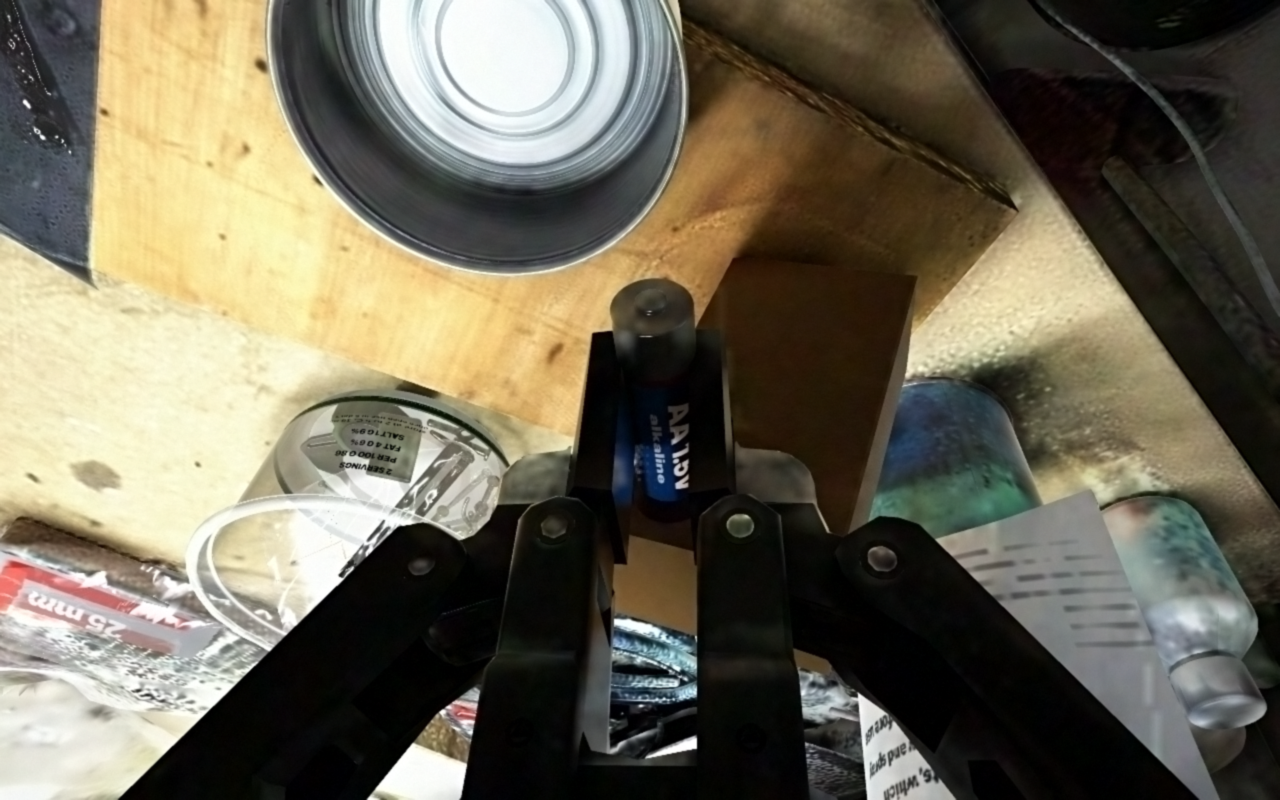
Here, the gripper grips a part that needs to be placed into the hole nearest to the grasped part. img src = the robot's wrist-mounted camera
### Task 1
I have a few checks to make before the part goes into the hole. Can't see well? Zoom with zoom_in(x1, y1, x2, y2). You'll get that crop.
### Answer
zoom_in(430, 240, 800, 610)
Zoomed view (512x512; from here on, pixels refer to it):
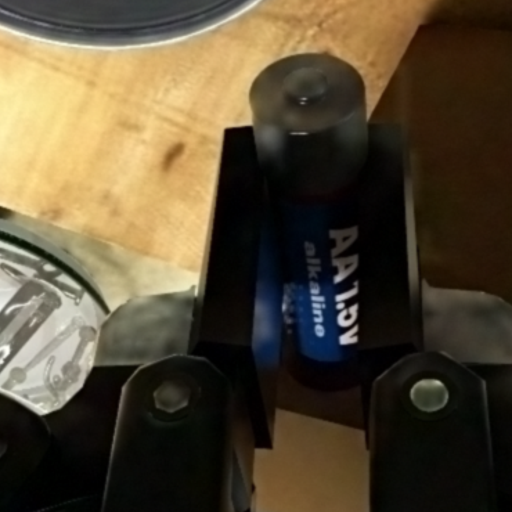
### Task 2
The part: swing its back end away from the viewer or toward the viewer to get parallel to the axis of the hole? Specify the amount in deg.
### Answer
Away, 6.1°
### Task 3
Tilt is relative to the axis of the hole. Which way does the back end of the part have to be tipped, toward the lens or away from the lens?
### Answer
Away from the lens
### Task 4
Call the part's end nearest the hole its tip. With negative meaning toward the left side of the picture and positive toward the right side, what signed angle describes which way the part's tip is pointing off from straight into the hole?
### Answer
-2.7°
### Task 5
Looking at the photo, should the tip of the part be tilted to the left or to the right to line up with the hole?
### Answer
To the right.
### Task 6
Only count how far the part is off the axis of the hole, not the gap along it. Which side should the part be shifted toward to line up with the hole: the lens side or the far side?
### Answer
the lens side
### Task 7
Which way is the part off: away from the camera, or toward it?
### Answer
away
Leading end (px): (331, 325)
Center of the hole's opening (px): (334, 348)
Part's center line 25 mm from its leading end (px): (320, 219)
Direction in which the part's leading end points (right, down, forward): [0.09, 0.64, 0.76]
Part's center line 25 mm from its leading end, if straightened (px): (309, 207)
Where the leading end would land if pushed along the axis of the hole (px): (333, 339)
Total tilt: 6.6°
